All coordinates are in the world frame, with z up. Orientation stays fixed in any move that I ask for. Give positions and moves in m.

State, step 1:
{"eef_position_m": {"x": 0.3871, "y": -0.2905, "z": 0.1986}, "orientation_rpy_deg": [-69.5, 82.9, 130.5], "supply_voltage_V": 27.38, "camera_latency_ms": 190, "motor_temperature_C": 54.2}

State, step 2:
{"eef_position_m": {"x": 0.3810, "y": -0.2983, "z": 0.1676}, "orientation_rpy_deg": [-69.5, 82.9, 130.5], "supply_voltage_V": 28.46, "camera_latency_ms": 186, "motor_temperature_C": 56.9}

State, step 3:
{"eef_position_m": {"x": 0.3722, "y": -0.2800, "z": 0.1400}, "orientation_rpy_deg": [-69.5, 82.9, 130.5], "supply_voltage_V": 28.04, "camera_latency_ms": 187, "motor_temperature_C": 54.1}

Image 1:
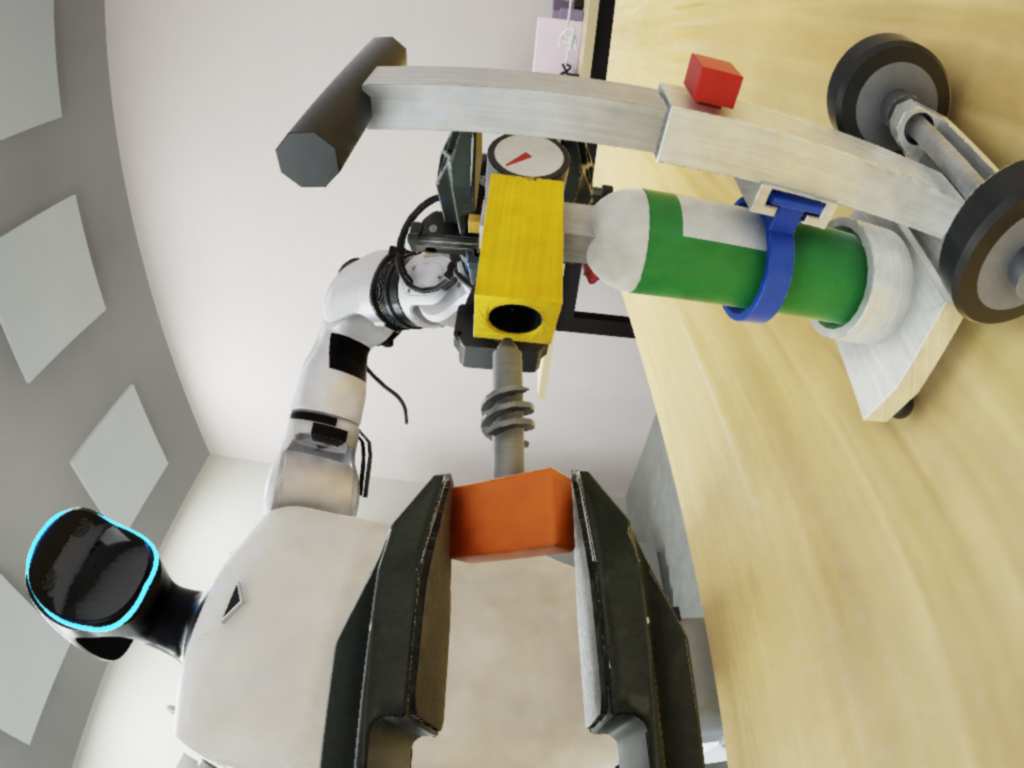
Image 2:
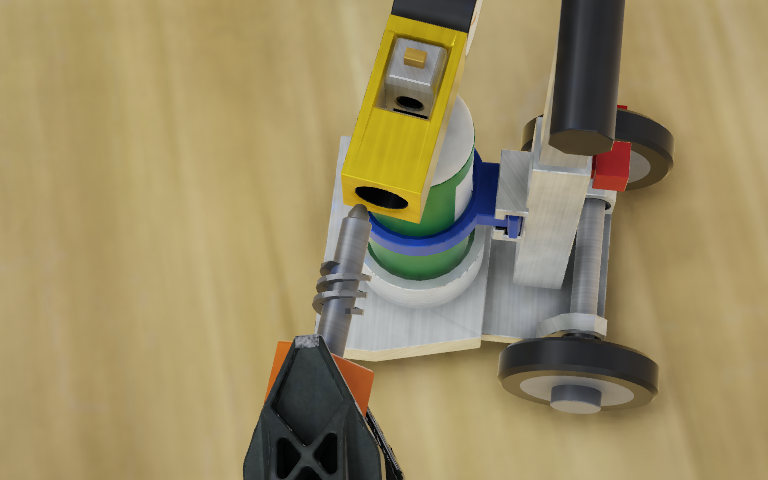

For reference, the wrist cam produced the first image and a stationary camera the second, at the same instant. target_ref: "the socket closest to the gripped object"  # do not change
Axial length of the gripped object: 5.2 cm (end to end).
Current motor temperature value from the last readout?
54.1 C
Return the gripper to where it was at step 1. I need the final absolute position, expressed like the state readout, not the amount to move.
{"x": 0.3871, "y": -0.2905, "z": 0.1986}
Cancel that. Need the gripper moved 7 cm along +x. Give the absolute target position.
{"x": 0.4422, "y": -0.2800, "z": 0.1400}
